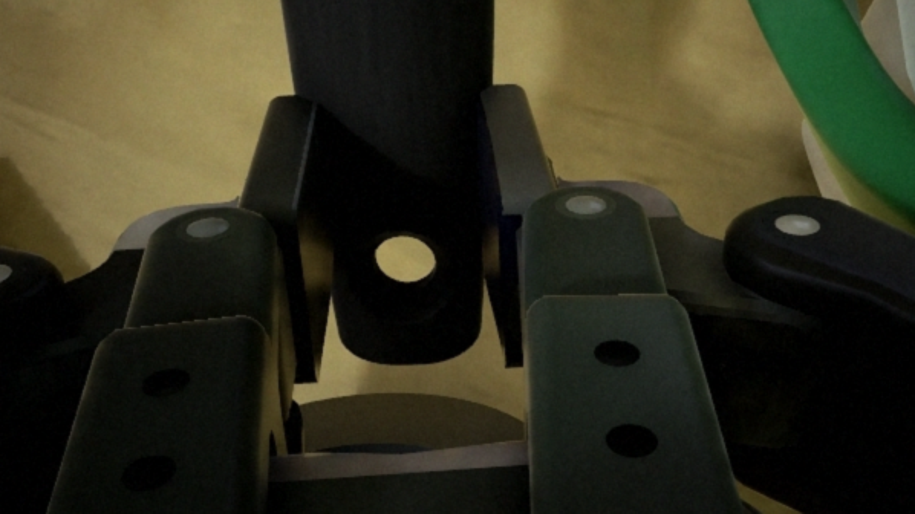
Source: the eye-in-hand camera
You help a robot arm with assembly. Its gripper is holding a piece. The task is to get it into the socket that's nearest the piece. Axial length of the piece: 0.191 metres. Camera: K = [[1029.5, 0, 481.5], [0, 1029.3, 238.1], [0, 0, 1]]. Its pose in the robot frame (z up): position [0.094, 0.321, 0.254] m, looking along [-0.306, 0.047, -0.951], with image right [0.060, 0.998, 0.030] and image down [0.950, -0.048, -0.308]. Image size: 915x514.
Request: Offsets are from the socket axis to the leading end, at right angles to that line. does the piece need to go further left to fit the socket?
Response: yes

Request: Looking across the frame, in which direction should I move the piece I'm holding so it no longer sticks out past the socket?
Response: To the left.

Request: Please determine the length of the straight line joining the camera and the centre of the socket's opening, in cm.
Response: 16.3 cm

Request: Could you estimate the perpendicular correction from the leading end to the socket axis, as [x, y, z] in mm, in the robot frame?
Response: [-0.1, -8.0, -0.1]

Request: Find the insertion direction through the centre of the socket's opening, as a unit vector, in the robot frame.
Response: [0.82, 0.00, -0.57]

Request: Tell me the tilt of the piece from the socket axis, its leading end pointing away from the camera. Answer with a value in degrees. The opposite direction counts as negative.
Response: 5

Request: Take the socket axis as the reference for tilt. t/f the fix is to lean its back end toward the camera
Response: false

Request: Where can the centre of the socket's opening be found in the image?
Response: (366, 477)

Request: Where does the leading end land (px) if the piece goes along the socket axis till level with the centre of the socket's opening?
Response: (418, 474)

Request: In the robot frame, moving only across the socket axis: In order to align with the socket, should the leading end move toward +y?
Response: No

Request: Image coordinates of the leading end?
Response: (411, 350)

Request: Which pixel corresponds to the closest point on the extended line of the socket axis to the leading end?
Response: (357, 352)

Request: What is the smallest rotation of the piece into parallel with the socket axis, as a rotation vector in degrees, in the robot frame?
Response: [0, -5, 0]
